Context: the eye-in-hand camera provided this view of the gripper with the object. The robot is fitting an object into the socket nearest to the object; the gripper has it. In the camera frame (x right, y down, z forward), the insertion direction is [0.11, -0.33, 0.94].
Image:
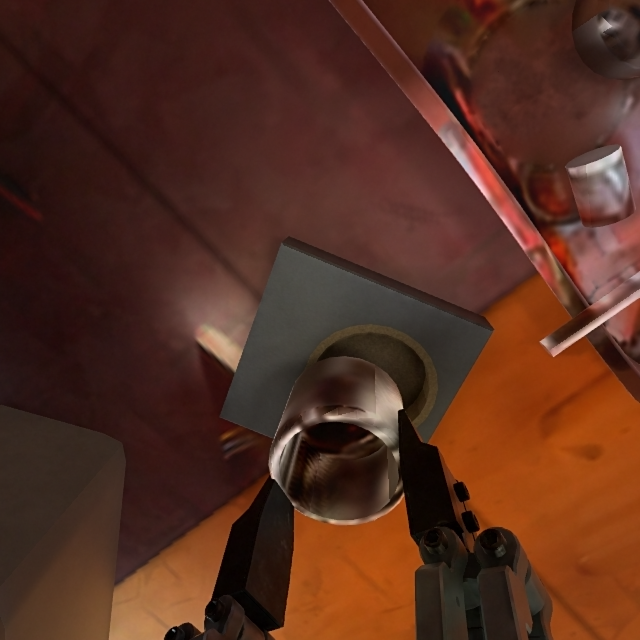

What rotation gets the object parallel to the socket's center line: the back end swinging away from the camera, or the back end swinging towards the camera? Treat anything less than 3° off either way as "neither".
neither
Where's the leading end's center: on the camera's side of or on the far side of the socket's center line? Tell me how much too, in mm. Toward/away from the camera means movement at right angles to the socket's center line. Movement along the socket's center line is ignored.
10.4 mm to the far side
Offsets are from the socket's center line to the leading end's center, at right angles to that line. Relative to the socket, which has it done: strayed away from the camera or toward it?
away
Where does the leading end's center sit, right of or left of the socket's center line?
Left
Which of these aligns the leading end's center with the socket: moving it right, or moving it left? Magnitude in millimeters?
10.5 mm right
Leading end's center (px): [345, 407]
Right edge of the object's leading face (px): [402, 412]
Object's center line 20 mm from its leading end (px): [342, 432]
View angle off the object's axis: 31°
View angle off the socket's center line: 28°
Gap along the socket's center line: 2.8 mm
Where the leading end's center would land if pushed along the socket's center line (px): [345, 404]
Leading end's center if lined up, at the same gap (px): [369, 389]
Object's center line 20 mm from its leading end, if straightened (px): [342, 432]
